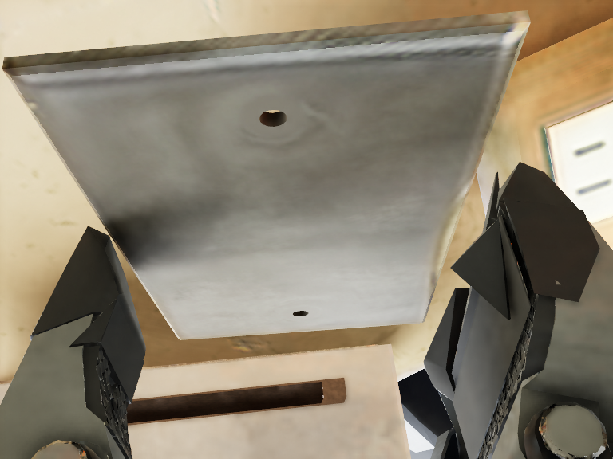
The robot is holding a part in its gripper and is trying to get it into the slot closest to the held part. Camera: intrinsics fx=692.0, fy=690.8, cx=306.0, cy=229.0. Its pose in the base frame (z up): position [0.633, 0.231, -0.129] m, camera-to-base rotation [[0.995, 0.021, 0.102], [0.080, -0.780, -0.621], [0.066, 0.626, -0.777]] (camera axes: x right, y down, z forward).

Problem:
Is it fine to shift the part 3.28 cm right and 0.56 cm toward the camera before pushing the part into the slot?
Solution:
Not yet. That move goes the wrong way. Swing the part's tail end 7° away from the camera, pivoting on its leading end. Move the part 3.28 cm left and 0.56 cm toward the camera. Then slide it straight in.
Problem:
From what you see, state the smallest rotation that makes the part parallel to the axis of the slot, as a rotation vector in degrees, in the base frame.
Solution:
[-7, -1, 0]
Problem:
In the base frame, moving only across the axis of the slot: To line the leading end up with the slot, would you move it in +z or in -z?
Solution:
+z
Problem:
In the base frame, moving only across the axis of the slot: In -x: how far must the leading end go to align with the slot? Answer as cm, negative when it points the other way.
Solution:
2.97
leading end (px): (301, 328)
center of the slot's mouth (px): (196, 405)
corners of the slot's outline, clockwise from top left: (70, 407), (321, 381), (324, 403), (68, 429)
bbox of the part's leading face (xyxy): [178, 315, 424, 341]
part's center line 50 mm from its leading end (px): (292, 247)
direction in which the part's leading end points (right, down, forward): [0.03, 0.45, 0.89]
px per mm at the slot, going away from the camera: 3.5
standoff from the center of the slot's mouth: 1.49 cm
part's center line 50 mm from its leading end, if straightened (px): (288, 222)
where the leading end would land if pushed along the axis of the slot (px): (304, 351)
